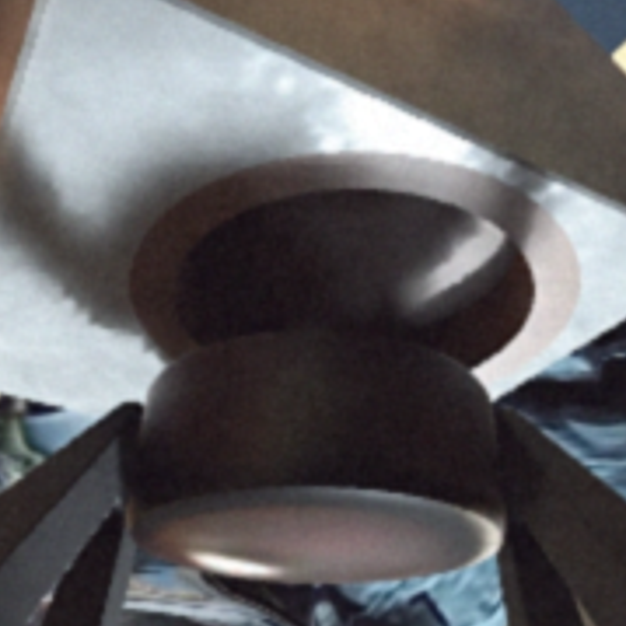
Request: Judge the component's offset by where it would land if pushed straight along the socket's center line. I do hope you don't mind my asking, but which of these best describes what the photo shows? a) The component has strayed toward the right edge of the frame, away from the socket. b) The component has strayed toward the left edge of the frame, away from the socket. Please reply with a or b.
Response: b
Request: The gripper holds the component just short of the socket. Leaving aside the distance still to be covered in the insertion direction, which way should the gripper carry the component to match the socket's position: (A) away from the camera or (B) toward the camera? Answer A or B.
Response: B
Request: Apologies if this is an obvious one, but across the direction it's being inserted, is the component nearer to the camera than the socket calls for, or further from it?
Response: further
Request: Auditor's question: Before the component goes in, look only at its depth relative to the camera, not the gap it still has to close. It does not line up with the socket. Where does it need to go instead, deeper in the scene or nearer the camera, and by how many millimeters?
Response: Nearer the camera, 13.2 mm
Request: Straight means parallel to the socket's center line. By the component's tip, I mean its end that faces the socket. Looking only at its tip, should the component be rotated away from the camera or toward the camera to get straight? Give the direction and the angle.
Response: Away from the camera, 3°
